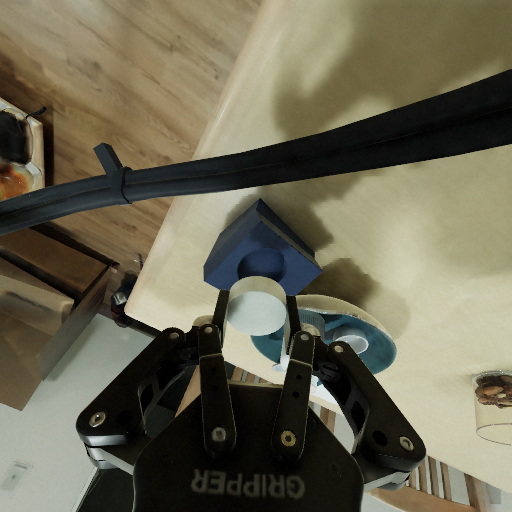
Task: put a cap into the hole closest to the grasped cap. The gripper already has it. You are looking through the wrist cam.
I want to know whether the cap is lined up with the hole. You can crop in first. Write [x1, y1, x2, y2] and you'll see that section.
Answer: [190, 220, 320, 350]
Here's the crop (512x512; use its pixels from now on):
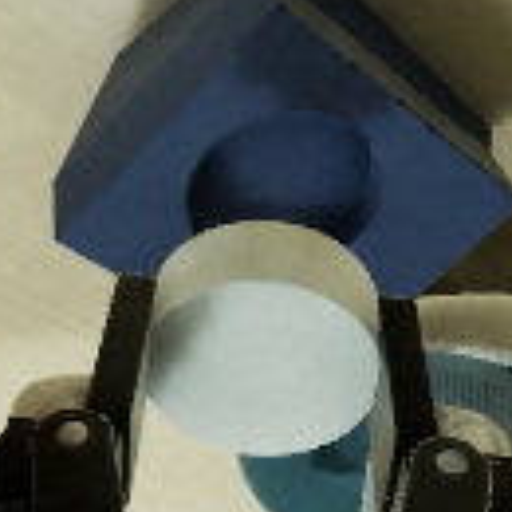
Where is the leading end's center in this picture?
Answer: (264, 311)
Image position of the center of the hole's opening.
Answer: (285, 196)
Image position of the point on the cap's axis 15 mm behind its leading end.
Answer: (261, 368)
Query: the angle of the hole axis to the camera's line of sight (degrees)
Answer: 38.0°
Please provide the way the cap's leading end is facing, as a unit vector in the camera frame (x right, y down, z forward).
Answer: [0.04, -0.54, 0.84]
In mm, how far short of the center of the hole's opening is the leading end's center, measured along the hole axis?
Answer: 35.7 mm
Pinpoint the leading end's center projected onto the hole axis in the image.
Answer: (323, 303)
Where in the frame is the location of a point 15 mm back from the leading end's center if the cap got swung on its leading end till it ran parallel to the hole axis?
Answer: (279, 367)
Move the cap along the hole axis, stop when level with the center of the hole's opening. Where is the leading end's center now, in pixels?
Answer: (234, 202)
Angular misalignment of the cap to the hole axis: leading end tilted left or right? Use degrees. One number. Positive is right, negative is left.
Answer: 12.3
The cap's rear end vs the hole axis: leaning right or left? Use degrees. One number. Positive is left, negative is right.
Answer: 12.3
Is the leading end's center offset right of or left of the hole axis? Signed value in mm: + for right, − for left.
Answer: -11.4
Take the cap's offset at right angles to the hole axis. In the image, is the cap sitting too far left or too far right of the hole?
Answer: Left
